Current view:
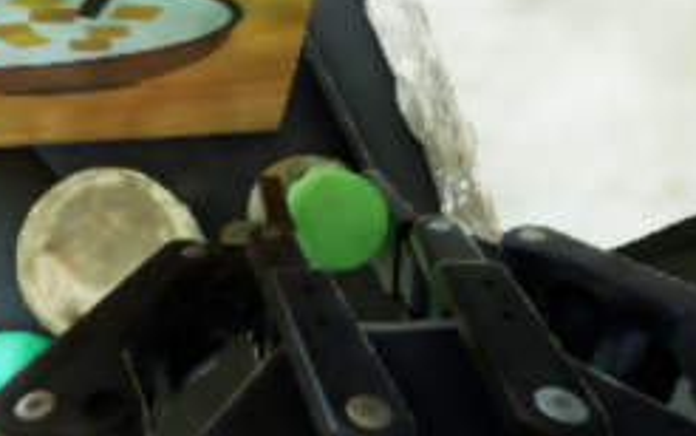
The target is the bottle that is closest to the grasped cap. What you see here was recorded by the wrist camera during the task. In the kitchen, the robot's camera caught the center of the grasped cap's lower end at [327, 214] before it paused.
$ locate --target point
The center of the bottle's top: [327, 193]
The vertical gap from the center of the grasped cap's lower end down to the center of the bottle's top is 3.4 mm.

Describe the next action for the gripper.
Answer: Tilt the grasped cap's rear end 3.3 degrees left and 11.7 degrees up in the image, pivoting on its leading end. Move the grasped cap 6.7 mm up in the image. Then push it straight on.
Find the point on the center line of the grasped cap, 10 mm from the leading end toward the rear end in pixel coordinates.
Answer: [335, 219]
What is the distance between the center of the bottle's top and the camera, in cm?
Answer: 16.3 cm
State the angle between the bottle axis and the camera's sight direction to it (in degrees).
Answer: 10.4
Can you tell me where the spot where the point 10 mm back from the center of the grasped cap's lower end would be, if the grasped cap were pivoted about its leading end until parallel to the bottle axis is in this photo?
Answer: [333, 211]
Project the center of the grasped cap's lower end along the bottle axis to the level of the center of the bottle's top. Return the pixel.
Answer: [326, 215]
